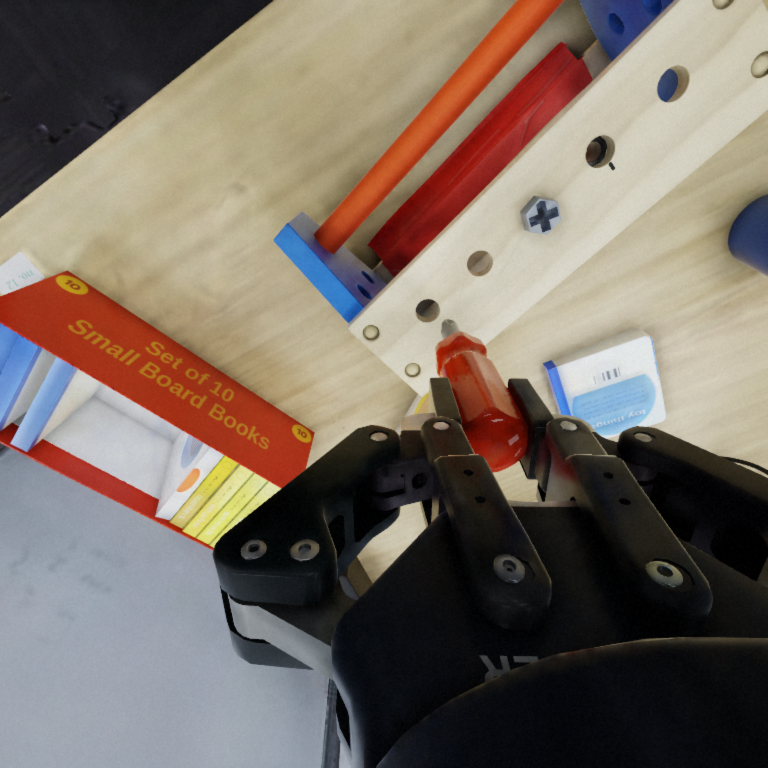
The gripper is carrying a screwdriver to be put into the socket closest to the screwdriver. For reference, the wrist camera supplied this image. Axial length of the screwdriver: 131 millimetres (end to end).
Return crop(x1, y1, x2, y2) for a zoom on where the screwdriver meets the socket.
crop(380, 250, 490, 360)
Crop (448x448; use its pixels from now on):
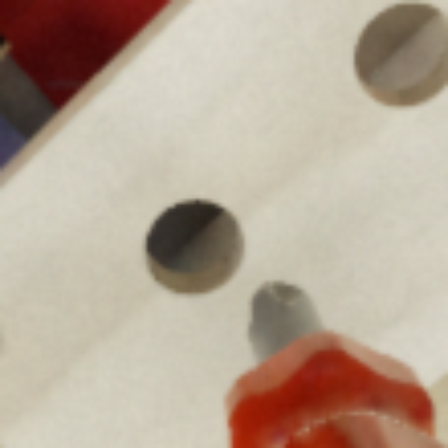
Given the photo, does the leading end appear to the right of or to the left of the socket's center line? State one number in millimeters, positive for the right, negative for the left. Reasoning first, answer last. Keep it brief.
Leading end at [271, 293], socket at [194, 248]
Gap along the axis ≈ 9.0 mm
Pushed straight in, it lands at [263, 272]
Its miss has a component of 59.4 px to the right
Scale that way ≈ 6.75 px/mm
Offset = 59.4 / 6.75 = 8.8 mm
Final answer: +8.8
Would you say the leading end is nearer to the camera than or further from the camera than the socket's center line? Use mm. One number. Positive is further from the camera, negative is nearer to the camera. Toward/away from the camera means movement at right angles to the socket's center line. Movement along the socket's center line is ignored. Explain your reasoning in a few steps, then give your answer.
Leading end at [271, 293], socket at [194, 248]
Gap along the axis ≈ 9.0 mm
Pushed straight in, it lands at [263, 272]
Its miss has a component of 43.5 px further from the camera
Scale that way ≈ 6.28 px/mm
Offset = 43.5 / 6.28 = 6.9 mm
Final answer: +6.9
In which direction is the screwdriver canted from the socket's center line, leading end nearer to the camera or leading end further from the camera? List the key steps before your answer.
If it were straight, the screwdriver would be seen about 22° from end-on
It's seen about 19° from end-on
Its rear end leans 22 - 19 = 3° nearer to the camera, so its leading end points further from the camera
Final answer: Further
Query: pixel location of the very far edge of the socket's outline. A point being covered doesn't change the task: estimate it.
[208, 292]
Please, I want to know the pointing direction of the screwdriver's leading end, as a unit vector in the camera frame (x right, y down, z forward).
[0.01, -0.44, 0.90]
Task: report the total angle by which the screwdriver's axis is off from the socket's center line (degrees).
3°
